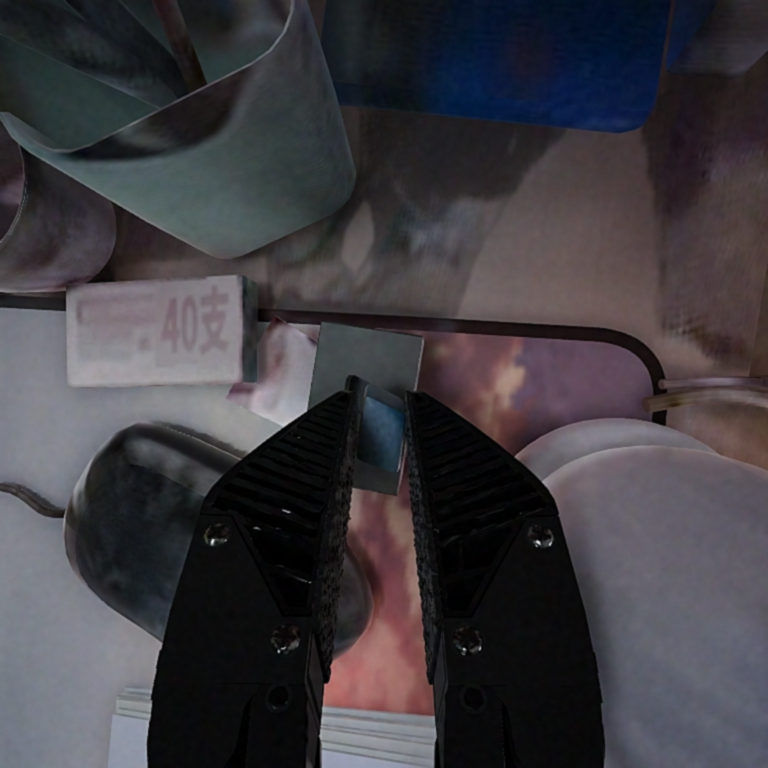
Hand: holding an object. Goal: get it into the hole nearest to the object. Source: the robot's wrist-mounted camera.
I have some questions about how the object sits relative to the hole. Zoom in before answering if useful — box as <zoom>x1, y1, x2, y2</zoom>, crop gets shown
<zoom>310, 330, 480, 500</zoom>
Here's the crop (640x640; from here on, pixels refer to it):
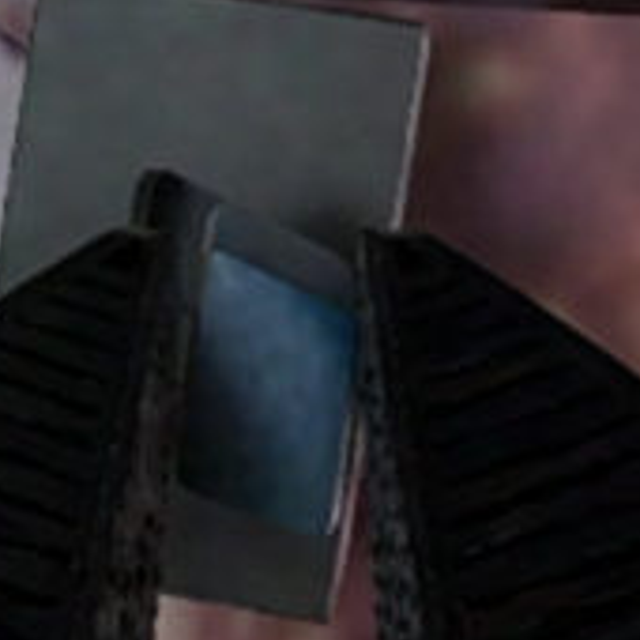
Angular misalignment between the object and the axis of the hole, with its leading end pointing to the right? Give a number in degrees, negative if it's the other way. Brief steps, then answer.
Leading end at (273, 333)
10 mm back along its center line: (271, 374)
If it were straight, that would be at (260, 344)
The difference has a component of 10.9 px to the right
At about 13.6 px/mm, that's 10.9 / 13.6 = 0.8 mm
Its back end leans asin(0.8 / 10) = 5° that way, so its leading end points to the left
Answer: -5
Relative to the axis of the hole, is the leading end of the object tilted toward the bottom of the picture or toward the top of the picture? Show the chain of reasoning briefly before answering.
Leading end at (273, 333)
10 mm back along its center line: (271, 374)
If it were straight, that would be at (260, 344)
The difference has a component of 30.3 px toward the bottom of the picture
At about 13.66 px/mm, that's 30.3 / 13.66 = 2.2 mm
Its back end leans asin(2.2 / 10) = 13° that way, so its leading end points toward the top of the picture
Answer: Up
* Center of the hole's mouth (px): (209, 322)
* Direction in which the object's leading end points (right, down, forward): [0.01, -0.23, 0.97]
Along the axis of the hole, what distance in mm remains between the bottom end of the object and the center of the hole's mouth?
Unclear when looking along the axis: probably 8 to 26 mm. A side view would settle it.
